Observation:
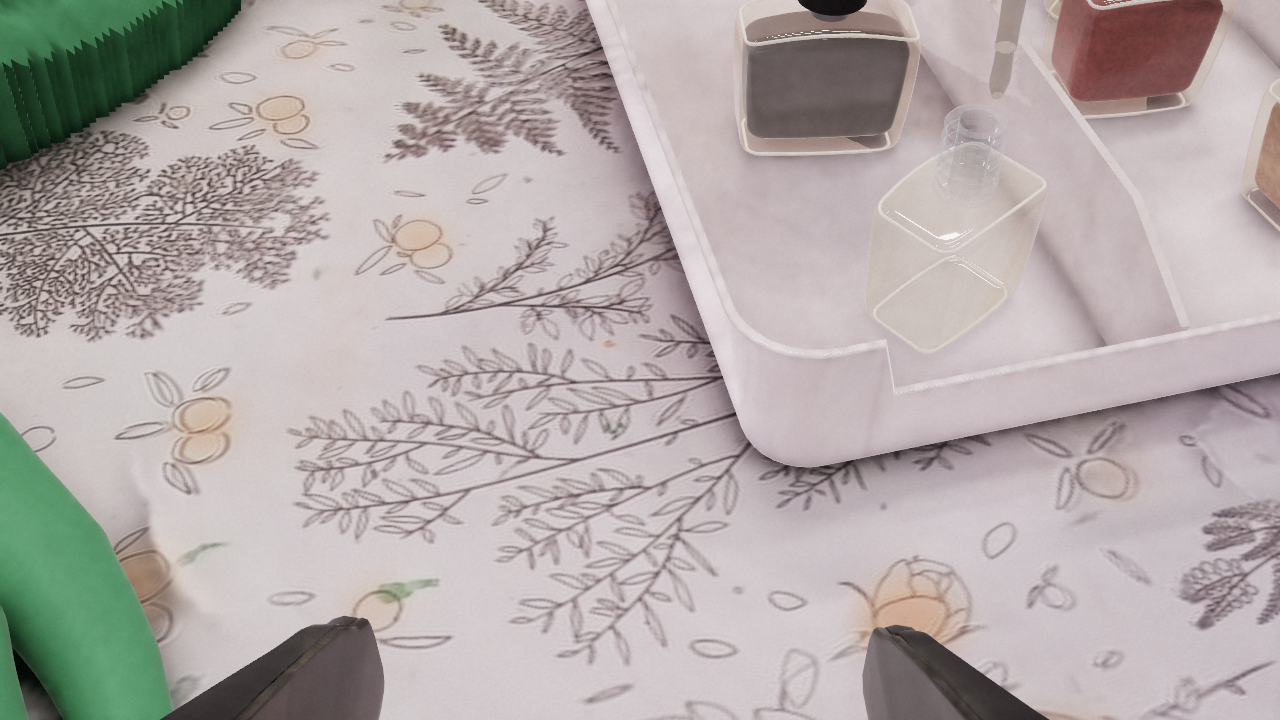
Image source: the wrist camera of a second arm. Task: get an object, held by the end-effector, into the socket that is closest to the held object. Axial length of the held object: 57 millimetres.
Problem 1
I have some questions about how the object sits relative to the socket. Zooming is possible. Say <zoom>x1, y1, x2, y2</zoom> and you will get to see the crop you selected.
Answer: <zoom>890, 0, 1080, 190</zoom>
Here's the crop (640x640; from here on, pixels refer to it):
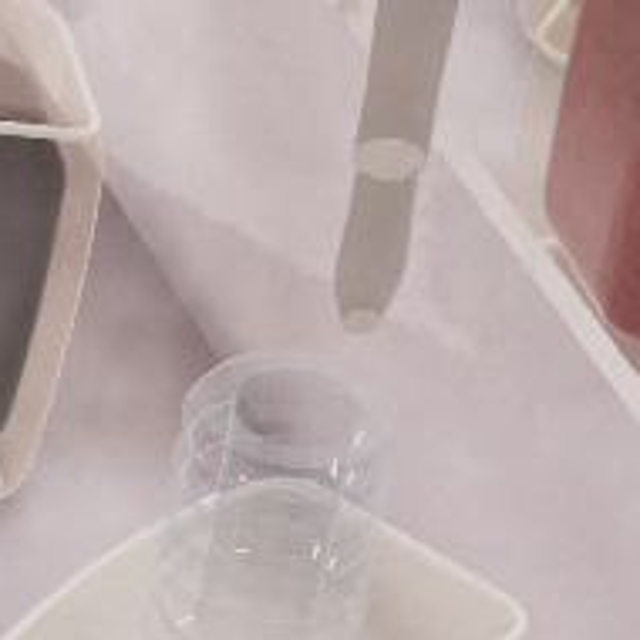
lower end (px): (360, 321)
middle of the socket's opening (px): (296, 407)
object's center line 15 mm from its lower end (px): (405, 74)
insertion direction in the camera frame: [0.02, 0.67, 0.74]
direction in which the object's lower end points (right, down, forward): [0.05, 0.67, 0.74]
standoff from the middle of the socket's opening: 2.8 mm
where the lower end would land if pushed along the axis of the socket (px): (351, 365)
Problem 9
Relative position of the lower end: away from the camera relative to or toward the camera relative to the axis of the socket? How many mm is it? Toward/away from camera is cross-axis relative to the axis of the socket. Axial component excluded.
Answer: away, 4.4 mm
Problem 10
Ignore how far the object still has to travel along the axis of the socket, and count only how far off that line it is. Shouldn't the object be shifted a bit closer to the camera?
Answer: Yes
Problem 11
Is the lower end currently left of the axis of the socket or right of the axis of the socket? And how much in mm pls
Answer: right, 2.3 mm
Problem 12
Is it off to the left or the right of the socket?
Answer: right
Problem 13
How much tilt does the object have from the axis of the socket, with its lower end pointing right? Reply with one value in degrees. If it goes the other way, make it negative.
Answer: 1.7
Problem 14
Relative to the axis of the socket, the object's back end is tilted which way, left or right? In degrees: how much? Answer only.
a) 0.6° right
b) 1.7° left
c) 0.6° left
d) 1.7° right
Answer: b
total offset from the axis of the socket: 4.9 mm
